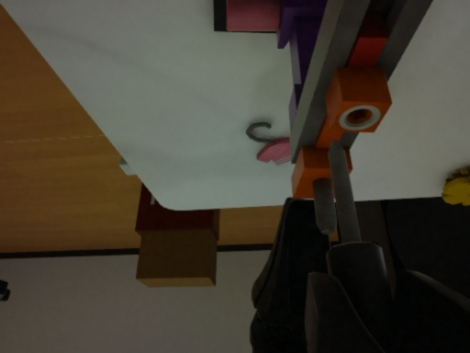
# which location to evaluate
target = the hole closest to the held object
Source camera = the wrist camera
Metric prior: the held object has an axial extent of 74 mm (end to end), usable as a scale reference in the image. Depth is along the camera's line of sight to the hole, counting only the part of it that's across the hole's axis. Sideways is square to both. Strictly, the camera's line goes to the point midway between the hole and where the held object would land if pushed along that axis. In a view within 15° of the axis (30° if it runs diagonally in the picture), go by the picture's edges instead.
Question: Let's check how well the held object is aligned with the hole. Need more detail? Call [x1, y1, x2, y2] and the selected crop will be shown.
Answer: [250, 70, 400, 220]
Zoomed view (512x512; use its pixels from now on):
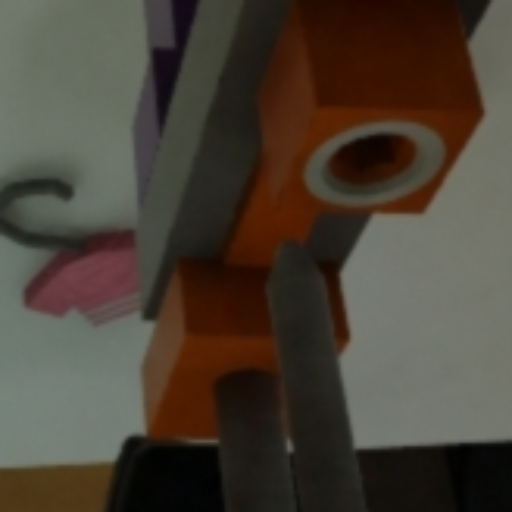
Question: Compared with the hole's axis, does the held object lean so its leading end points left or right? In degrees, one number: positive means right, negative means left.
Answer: -0.8
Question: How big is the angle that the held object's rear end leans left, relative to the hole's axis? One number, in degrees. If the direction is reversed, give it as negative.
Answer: -0.8
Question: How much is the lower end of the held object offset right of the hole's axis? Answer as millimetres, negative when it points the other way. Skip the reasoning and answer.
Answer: -10
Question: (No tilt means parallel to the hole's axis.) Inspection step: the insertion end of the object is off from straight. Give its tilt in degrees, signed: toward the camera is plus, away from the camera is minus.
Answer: 3.7°
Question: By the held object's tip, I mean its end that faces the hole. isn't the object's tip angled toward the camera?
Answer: yes
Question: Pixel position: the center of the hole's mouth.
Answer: (373, 165)
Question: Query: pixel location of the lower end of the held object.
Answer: (288, 242)
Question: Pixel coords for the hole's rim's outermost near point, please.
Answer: (370, 137)
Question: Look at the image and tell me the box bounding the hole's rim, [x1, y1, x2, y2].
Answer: [326, 136, 421, 192]
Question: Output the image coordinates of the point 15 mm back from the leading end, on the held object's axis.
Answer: (309, 367)
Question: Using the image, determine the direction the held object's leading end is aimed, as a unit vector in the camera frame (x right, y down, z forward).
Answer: [-0.03, -0.90, 0.44]
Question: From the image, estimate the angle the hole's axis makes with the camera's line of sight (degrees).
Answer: 53.9
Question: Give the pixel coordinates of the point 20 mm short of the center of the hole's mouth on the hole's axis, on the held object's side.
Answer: (404, 320)
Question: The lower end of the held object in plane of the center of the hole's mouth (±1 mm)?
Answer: No
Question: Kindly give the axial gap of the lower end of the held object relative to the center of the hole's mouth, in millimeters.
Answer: 9
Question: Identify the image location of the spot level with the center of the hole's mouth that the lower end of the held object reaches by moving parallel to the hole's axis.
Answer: (277, 172)
